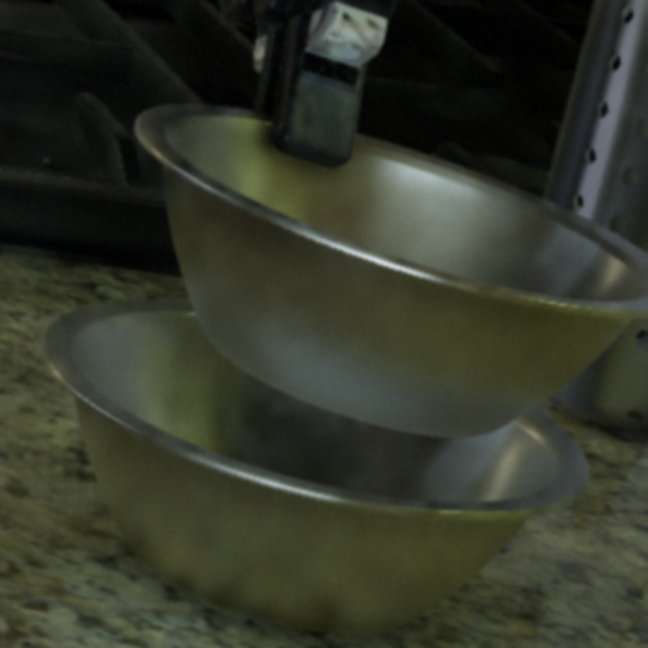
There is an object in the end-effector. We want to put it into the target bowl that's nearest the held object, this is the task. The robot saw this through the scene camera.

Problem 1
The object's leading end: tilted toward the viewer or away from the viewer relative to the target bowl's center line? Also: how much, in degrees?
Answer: 3° toward
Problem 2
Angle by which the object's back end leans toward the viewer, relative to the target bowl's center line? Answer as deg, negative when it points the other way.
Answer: -3
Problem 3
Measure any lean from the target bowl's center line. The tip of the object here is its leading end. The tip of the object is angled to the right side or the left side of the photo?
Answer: It is angled to the left side.
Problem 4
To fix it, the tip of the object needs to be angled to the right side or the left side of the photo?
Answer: It needs to be angled to the right side.
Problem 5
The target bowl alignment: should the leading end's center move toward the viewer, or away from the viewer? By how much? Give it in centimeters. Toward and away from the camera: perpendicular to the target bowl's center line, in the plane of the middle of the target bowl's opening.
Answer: 0.56 cm away
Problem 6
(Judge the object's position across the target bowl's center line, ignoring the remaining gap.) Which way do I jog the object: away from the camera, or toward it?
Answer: away
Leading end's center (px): (348, 382)
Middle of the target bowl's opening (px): (314, 399)
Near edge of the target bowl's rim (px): (294, 476)
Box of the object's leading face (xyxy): [205, 324, 492, 442]
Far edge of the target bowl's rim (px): (332, 331)
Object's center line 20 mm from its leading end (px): (372, 308)
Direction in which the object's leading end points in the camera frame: [-0.27, 0.94, 0.21]
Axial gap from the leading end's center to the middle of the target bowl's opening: 0.85 cm
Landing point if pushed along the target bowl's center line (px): (340, 413)
